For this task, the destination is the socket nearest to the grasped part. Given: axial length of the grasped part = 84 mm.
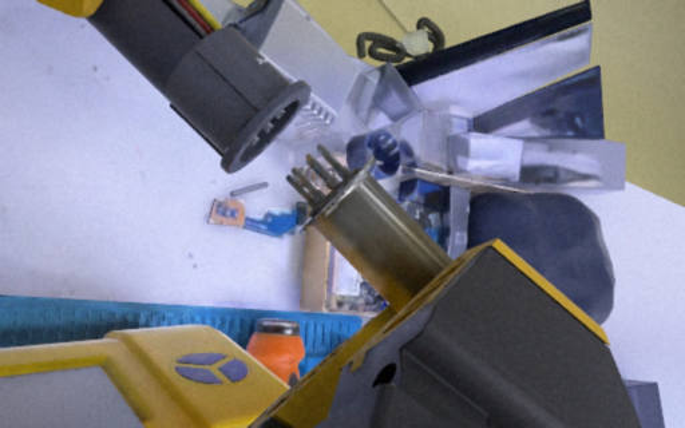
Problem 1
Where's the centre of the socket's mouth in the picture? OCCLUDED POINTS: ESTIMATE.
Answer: (270, 131)
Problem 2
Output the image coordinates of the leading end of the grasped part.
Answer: (303, 160)
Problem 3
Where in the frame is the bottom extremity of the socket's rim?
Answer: (240, 162)
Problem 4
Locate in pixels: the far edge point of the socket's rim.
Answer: (275, 136)
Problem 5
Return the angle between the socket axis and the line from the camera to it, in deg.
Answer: 81°
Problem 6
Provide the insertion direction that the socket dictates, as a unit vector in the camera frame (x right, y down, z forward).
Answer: [-0.72, -0.70, -0.01]
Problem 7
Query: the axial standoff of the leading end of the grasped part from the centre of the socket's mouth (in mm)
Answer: 9.8 mm
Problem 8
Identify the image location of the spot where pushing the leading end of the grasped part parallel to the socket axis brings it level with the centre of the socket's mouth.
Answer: (277, 134)
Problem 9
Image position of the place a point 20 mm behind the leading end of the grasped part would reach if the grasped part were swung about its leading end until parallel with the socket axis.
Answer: (356, 211)
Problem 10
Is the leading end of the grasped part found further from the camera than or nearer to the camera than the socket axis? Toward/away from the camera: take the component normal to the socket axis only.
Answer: further
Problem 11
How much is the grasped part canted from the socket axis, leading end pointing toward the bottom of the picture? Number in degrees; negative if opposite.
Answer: -2
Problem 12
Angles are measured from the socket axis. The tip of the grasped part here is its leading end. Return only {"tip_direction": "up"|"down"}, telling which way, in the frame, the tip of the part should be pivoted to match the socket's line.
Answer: {"tip_direction": "down"}
